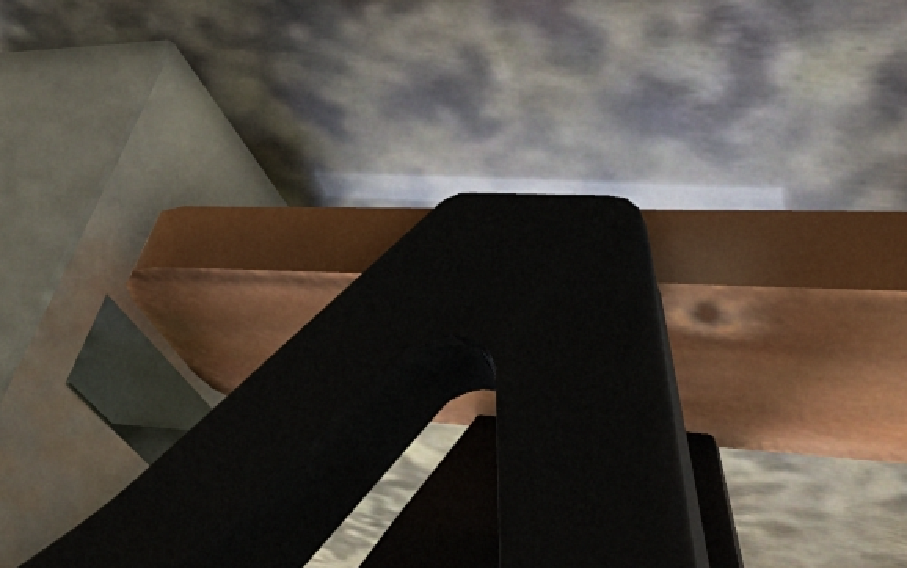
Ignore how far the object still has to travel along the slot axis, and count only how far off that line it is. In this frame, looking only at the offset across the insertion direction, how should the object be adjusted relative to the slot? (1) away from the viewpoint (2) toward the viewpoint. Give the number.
1
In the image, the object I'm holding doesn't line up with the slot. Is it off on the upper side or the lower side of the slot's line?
upper
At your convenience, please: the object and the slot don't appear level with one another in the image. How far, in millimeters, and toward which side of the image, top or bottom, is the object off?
Toward the top, 8.8 mm
